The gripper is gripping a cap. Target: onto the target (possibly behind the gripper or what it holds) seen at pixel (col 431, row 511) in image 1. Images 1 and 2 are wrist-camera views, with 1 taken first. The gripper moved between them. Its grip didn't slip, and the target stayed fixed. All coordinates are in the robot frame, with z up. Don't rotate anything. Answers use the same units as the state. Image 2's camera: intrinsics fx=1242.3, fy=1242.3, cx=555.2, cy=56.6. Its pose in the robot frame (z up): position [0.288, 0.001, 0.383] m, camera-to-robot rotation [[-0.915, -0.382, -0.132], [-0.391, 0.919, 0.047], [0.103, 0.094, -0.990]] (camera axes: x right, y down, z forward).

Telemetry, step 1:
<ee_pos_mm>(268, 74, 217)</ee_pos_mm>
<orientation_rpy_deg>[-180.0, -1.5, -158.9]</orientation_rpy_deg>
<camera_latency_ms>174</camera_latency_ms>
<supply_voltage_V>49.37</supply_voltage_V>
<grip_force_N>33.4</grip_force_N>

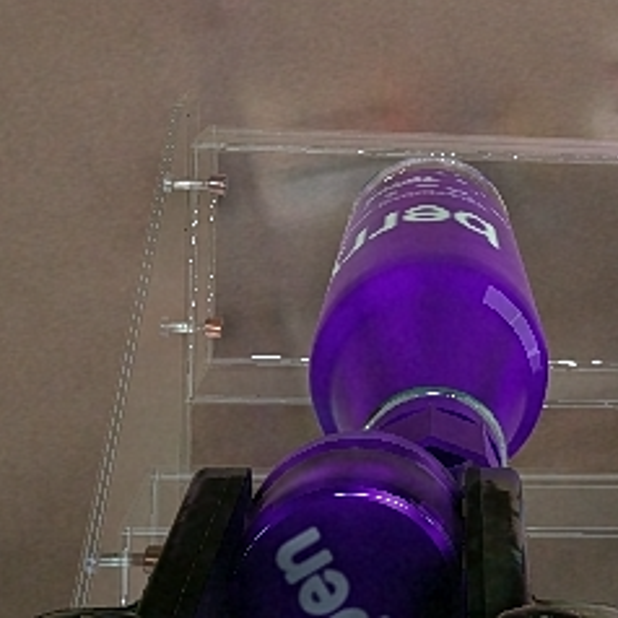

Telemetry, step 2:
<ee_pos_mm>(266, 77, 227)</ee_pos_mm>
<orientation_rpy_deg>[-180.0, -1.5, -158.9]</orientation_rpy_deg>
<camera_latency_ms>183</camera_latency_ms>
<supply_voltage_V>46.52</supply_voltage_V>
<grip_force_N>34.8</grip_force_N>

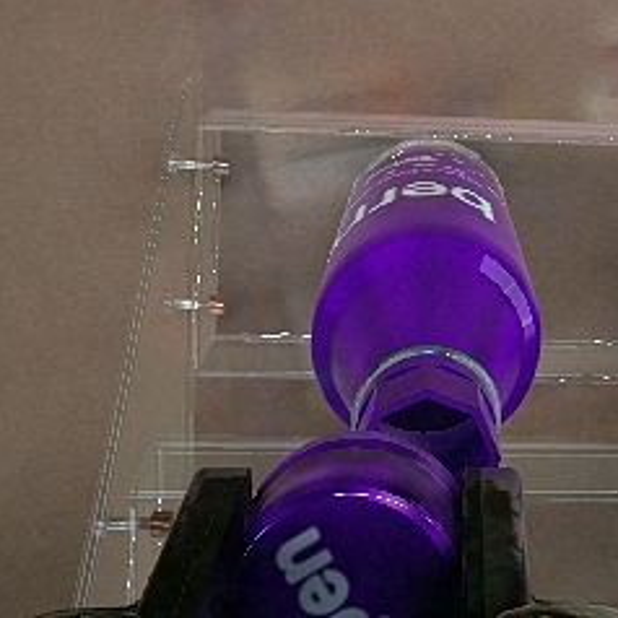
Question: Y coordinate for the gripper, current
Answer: 77
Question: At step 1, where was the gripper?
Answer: (268, 74, 217)
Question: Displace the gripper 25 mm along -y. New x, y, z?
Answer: (266, 52, 227)
